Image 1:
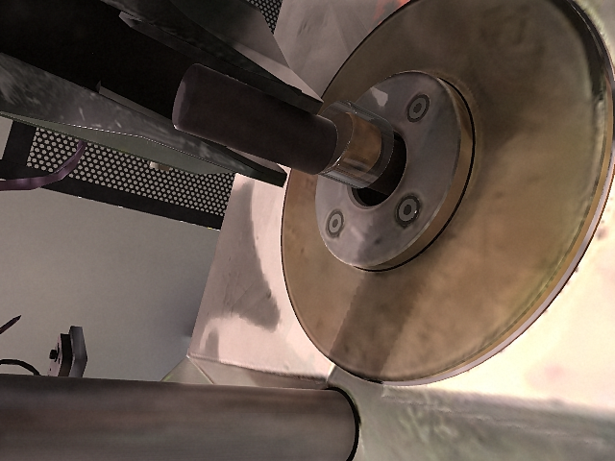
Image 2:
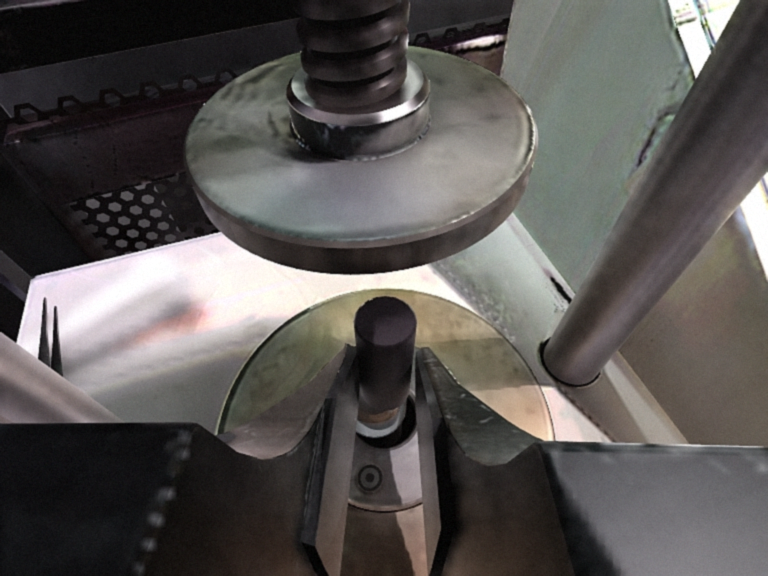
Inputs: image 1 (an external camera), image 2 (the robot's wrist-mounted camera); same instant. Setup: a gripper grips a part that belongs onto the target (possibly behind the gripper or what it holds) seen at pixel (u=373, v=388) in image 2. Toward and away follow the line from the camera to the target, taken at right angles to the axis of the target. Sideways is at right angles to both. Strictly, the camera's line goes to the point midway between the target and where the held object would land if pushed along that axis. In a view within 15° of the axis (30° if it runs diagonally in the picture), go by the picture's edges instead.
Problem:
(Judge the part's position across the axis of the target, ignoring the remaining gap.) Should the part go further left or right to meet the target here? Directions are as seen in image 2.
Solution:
left
